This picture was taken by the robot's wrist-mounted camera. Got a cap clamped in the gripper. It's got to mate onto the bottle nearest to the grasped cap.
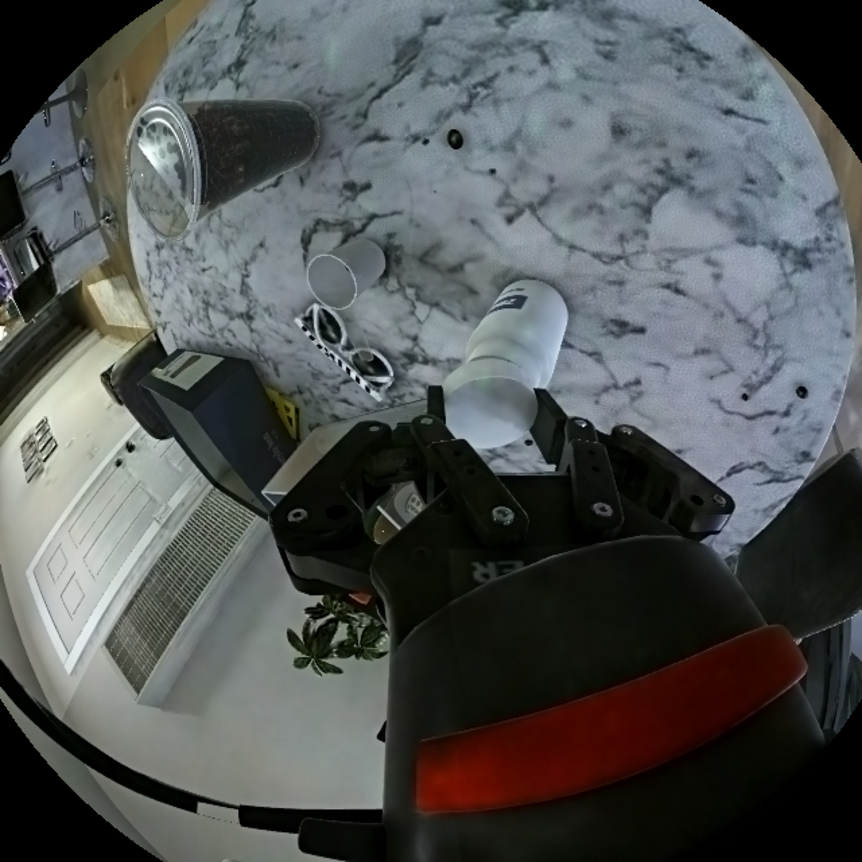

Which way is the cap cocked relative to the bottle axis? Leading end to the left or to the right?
Left
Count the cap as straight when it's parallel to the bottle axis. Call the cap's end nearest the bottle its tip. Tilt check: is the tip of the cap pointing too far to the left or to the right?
left
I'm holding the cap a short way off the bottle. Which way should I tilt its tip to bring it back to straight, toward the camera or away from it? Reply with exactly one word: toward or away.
toward
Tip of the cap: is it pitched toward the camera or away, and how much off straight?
Away, 8.7°
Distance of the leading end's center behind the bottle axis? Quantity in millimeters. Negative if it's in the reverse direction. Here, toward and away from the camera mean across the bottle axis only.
-3
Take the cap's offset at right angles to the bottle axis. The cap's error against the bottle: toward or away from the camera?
Toward
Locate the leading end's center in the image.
[486, 397]
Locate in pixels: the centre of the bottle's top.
[496, 387]
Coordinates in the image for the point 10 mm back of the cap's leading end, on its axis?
[488, 411]
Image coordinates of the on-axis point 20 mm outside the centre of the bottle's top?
[484, 412]
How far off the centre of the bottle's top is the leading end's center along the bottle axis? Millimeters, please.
14 mm
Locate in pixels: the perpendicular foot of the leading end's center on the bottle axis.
[488, 404]
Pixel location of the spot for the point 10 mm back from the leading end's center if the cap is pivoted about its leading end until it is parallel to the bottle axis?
[479, 410]
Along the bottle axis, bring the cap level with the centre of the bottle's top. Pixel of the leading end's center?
[494, 381]
